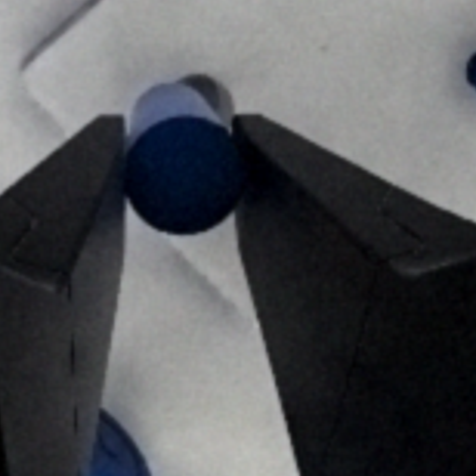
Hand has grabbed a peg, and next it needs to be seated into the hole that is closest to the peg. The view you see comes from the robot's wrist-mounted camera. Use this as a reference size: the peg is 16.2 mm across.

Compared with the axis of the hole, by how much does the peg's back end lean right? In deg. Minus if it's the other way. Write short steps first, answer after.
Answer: Leading end at (170, 123)
30 mm back along its center line: (178, 150)
If it were straight, that would be at (203, 165)
The difference has a component of 25.7 px left
At about 6.23 px/mm, that's 25.7 / 6.23 = 4.1 mm
Its back end leans asin(4.1 / 30) = 8° that way, so its leading end points right
=> -8
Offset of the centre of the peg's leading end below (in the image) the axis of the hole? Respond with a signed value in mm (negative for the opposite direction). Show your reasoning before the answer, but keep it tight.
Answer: Leading end at (170, 123), hole at (196, 113)
Gap along the axis ≈ 12.4 mm
Pushed straight in, it lands at (160, 109)
Its miss has a component of 4.1 px toward the top of the picture
Scale that way ≈ 4.5 px/mm
Offset = 4.1 / 4.5 = 0.9 mm
=> -0.9
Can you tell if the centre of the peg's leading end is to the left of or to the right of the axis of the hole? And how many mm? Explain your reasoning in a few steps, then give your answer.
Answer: Leading end at (170, 123), hole at (196, 113)
Gap along the axis ≈ 12.4 mm
Pushed straight in, it lands at (160, 109)
Its miss has a component of 35.9 px left
Scale that way ≈ 4.54 px/mm
Offset = 35.9 / 4.54 = 7.9 mm
=> 7.9 mm left
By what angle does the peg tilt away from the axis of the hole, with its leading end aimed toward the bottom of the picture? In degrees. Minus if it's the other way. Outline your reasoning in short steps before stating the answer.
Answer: Leading end at (170, 123)
30 mm back along its center line: (178, 150)
If it were straight, that would be at (203, 165)
The difference has a component of 15.7 px toward the top of the picture
At about 6.07 px/mm, that's 15.7 / 6.07 = 2.6 mm
Its back end leans asin(2.6 / 30) = 5° that way, so its leading end points toward the bottom of the picture
=> 5
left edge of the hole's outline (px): (158, 114)
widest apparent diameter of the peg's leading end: 82 px
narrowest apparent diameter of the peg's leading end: 80 px
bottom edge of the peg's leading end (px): (170, 162)
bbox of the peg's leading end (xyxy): [130, 82, 211, 162]
